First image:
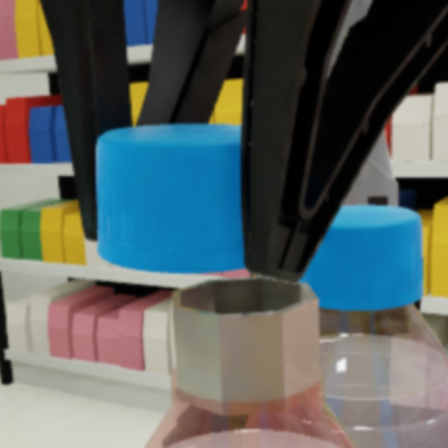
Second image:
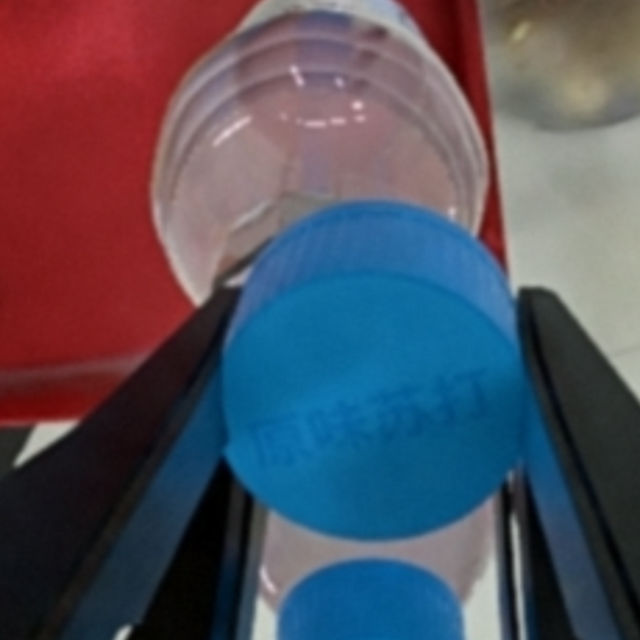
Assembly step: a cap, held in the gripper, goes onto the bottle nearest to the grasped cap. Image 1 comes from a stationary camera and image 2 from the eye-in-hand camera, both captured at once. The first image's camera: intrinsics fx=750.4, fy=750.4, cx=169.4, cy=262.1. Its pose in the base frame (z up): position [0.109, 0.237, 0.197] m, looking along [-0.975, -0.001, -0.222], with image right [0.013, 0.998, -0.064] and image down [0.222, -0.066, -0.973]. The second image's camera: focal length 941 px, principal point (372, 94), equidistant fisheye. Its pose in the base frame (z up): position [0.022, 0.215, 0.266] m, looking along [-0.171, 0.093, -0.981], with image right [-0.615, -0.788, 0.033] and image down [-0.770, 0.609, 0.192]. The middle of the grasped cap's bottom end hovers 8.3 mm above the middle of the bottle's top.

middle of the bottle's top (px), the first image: (242, 294)
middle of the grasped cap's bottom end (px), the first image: (189, 247)
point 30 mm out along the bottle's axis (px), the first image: (234, 114)
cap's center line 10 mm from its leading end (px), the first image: (189, 189)
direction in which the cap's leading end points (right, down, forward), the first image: [0.02, 0.96, 0.27]
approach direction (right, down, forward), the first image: [0.06, 0.97, 0.22]
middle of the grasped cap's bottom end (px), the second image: (376, 333)
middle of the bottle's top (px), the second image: (307, 329)
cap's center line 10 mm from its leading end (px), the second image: (373, 374)
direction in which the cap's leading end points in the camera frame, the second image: [0.03, -0.18, 0.98]
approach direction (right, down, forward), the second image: [-0.03, -0.19, 0.98]
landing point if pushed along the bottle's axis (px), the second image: (373, 303)
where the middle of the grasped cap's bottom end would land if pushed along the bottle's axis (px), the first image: (192, 294)

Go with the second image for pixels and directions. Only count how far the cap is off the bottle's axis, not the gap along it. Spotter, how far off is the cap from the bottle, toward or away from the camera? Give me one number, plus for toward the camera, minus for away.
+3.5 mm

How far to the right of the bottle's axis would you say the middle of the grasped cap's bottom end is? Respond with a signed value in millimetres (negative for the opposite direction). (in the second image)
8.0

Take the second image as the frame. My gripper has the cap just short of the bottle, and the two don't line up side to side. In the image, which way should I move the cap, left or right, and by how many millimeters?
Left, 8.0 mm

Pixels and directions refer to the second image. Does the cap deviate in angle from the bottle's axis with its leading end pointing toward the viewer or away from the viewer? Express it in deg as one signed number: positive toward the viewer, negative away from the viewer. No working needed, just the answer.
-0.5

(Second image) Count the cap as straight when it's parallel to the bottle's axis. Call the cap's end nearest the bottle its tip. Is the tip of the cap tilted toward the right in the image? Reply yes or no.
yes

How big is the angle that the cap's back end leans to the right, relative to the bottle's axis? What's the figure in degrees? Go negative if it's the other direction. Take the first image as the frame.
2.7
